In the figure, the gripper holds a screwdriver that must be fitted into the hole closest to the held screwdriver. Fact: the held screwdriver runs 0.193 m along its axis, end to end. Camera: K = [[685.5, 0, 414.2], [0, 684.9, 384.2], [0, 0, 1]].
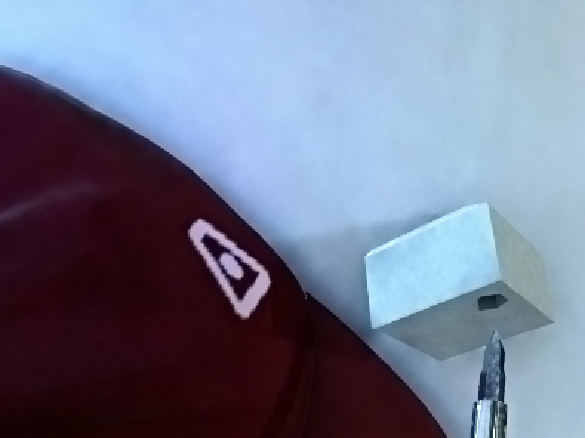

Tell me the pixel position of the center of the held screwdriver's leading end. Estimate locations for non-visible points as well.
(496, 332)
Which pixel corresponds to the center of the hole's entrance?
(489, 302)
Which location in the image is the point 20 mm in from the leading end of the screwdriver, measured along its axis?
(490, 400)
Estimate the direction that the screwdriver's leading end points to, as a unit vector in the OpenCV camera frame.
[0.11, -0.92, 0.38]
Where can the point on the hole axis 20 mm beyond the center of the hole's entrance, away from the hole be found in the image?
(500, 368)
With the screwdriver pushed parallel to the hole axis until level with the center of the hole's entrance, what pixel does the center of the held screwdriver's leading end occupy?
(490, 300)
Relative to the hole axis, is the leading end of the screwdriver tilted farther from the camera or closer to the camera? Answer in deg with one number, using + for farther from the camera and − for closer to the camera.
5
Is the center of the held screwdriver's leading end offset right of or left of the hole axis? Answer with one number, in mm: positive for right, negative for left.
0
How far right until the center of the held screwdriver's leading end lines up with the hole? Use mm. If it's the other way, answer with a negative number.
0
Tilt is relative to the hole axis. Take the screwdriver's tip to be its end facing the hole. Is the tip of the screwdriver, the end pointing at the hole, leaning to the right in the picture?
Yes
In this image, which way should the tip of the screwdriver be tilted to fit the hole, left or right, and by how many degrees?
Left, 12 degrees
